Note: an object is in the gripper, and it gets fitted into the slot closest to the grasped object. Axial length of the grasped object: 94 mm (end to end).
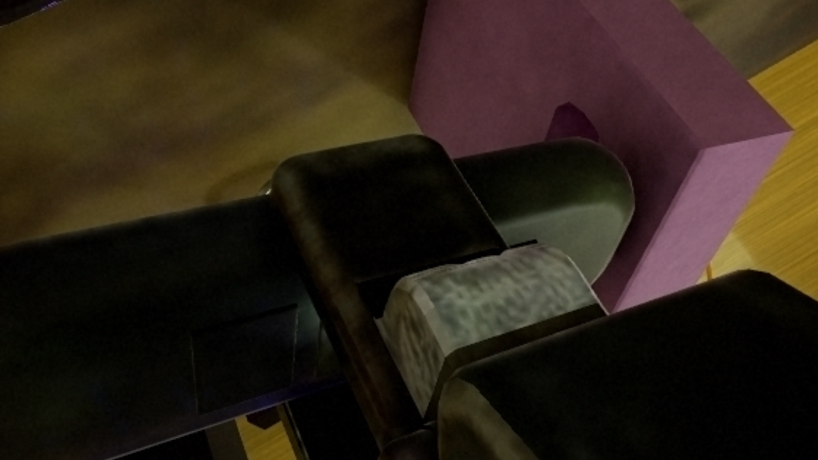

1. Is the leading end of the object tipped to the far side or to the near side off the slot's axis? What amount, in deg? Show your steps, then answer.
If it were straight, the object would be seen about 55° from end-on
It's seen about 54° from end-on
Its back end leans 55 - 54 = 1° to the near side, so its leading end points to the far side
So: far side, 1 degree

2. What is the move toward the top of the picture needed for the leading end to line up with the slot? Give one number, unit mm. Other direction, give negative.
+4.7

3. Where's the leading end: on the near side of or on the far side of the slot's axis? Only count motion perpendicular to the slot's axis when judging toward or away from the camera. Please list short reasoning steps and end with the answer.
Leading end at [611, 217], slot at [556, 203]
Gap along the axis ≈ 1.0 mm
Pushed straight in, it lands at [616, 216]
Its miss has a component of 55.0 px to the near side
Scale that way ≈ 3.05 px/mm
Offset = 55.0 / 3.05 = 18.0 mm
So: near side

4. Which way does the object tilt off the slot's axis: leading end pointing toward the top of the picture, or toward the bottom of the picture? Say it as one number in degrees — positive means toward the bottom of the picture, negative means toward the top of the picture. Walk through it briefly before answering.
Leading end at [611, 217]
50 mm back along its center line: [322, 295]
If it were straight, that would be at [320, 288]
The difference has a component of 7.0 px toward the bottom of the picture
At about 7.32 px/mm, that's 7.0 / 7.32 = 1.0 mm
Its back end leans asin(1.0 / 50) = 1° that way, so its leading end points toward the top of the picture
So: -1
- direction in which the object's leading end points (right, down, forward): [0.82, -0.21, 0.53]
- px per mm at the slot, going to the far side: 2.7
